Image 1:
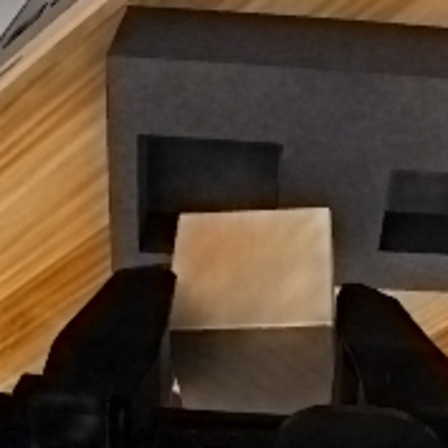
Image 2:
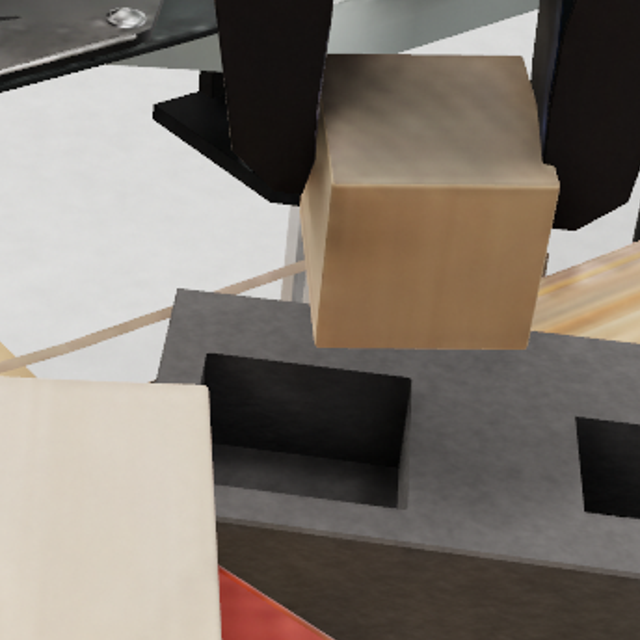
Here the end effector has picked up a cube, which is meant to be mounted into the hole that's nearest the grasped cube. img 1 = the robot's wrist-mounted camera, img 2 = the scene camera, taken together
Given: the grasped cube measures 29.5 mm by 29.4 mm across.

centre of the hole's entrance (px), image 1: [207, 200]
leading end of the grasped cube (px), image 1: [261, 261]
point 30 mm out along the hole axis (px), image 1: [196, 280]
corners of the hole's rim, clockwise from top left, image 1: [137, 133], [282, 143], [272, 261], [138, 252]
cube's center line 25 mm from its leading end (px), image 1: [256, 358]
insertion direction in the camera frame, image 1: [0.02, -0.48, 0.88]
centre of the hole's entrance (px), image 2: [301, 426]
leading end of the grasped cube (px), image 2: [408, 279]
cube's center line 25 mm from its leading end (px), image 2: [428, 143]
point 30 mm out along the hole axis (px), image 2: [320, 258]
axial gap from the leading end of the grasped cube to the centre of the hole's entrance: 26 mm
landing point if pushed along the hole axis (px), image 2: [387, 425]
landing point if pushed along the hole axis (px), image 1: [263, 192]

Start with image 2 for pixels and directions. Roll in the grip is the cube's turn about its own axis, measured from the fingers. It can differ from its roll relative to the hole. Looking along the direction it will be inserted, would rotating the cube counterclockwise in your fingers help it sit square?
No

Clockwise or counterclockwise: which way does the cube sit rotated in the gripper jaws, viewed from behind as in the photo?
Counterclockwise

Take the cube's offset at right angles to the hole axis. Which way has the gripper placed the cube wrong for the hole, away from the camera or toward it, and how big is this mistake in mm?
Away from the camera, 3 mm.

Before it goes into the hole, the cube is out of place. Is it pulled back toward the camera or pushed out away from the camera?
Pushed out

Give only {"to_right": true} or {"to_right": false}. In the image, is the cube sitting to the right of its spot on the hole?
{"to_right": true}

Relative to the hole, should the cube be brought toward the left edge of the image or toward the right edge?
It should be brought toward the left edge.

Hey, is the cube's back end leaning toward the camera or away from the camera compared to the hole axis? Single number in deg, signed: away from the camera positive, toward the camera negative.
-9.6

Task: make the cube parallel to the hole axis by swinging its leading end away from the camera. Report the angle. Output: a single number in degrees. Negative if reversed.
-9.6

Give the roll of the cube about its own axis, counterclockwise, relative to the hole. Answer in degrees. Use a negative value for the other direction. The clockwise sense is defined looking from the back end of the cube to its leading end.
8.9

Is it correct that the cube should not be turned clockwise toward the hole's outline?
No

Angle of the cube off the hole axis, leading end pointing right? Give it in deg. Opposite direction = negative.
0.1
